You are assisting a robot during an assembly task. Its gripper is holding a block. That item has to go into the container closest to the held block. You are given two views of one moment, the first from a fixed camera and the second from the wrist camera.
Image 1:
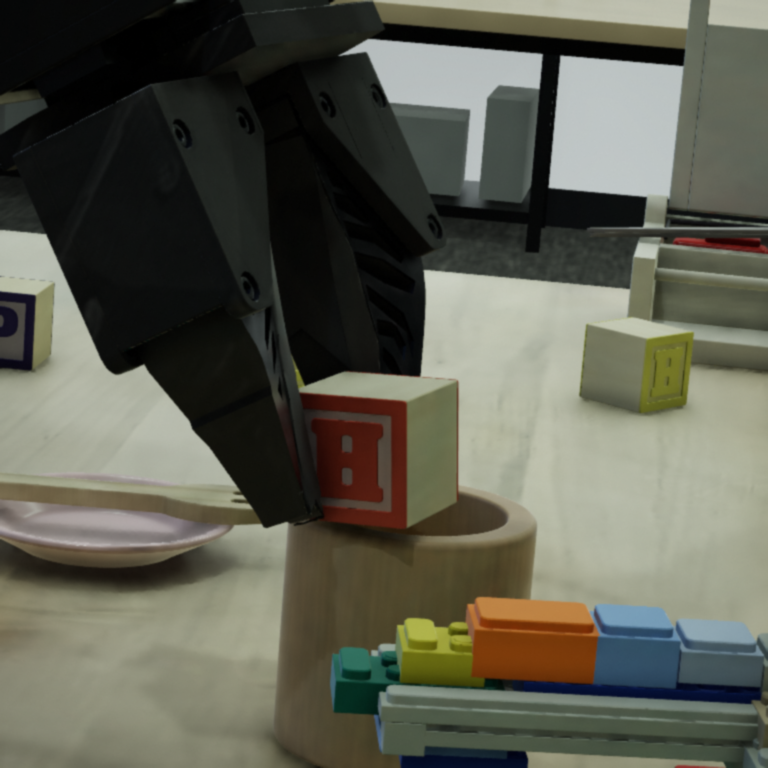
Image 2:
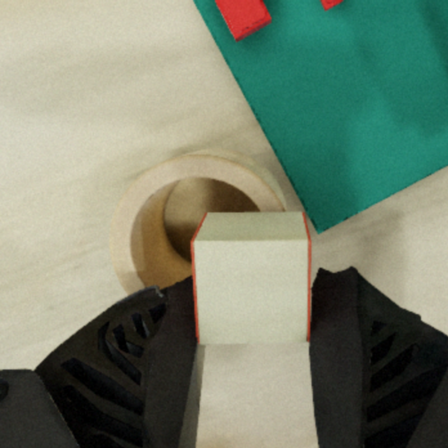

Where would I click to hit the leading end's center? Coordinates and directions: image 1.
(374, 509)
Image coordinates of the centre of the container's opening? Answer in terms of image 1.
(413, 508)
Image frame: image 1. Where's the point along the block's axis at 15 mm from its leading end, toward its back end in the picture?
(374, 445)
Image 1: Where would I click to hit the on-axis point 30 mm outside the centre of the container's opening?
(424, 384)
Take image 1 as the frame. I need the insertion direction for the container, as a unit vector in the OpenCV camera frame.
[-0.08, 0.97, 0.22]
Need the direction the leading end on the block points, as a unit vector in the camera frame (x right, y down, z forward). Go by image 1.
[0.00, 0.98, 0.18]
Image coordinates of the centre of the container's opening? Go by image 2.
(201, 247)
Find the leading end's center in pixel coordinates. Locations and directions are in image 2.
(255, 256)
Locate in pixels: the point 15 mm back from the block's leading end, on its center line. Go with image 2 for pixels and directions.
(254, 274)
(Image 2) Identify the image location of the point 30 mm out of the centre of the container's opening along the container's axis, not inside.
(185, 274)
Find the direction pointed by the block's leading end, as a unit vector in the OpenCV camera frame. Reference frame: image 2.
[-0.04, -0.29, 0.96]
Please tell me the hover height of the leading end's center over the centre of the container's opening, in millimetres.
3
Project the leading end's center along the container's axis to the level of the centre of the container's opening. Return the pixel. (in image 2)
(256, 254)
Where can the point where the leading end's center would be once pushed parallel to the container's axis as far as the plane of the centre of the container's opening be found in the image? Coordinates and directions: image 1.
(373, 522)
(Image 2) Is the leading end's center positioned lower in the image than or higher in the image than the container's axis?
Lower
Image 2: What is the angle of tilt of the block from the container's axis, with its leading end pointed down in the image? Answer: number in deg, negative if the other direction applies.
-5
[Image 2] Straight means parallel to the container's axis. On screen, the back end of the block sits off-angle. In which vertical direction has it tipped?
Down
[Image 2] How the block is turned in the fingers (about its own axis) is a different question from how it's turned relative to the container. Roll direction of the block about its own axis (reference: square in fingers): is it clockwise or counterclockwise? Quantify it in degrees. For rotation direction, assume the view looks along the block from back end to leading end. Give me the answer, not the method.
1 degree clockwise
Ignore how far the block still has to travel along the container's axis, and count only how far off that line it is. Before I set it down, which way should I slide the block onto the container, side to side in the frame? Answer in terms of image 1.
Right
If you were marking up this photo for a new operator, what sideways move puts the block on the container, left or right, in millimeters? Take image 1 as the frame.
Right, 9 mm
